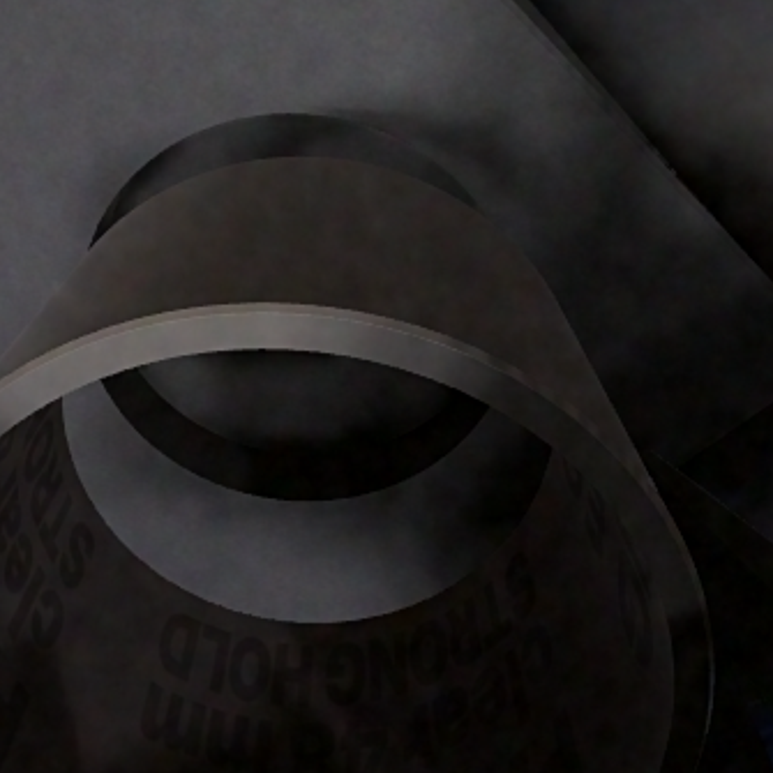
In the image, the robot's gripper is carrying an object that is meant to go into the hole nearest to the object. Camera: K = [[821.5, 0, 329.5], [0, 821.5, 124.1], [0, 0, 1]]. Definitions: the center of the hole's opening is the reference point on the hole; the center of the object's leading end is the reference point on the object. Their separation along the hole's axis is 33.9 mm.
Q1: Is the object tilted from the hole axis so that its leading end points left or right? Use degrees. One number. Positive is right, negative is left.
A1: -1

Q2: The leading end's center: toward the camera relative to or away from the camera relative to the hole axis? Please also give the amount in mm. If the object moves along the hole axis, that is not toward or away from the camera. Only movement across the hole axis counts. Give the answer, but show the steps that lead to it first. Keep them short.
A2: Leading end at [307, 417], hole at [295, 322]
Gap along the axis ≈ 33.9 mm
Pushed straight in, it lands at [320, 307]
Its miss has a component of 18.4 px toward the camera
Scale that way ≈ 4.54 px/mm
Offset = 18.4 / 4.54 = 4.1 mm
Final answer: Toward, 4.1 mm

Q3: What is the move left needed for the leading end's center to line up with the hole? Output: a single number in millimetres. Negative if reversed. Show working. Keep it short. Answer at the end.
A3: Leading end at [307, 417], hole at [295, 322]
Gap along the axis ≈ 33.9 mm
Pushed straight in, it lands at [320, 307]
Its miss has a component of 22.3 px right
Scale that way ≈ 5.13 px/mm
Offset = 22.3 / 5.13 = 4.3 mm
Final answer: 4.3

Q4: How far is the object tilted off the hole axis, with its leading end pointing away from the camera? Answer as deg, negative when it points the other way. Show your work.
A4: If it were straight, the object would be seen about 37° from end-on
It's seen about 33° from end-on
Its back end leans 37 - 33 = 4° toward the camera, so its leading end points away from the camera
Final answer: 4
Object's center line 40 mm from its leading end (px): [284, 633]
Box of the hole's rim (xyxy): [81, 113, 514, 500]
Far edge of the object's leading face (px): [273, 639]
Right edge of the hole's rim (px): [511, 354]
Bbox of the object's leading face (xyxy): [36, 155, 581, 642]
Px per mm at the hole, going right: 5.1
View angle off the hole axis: 31°
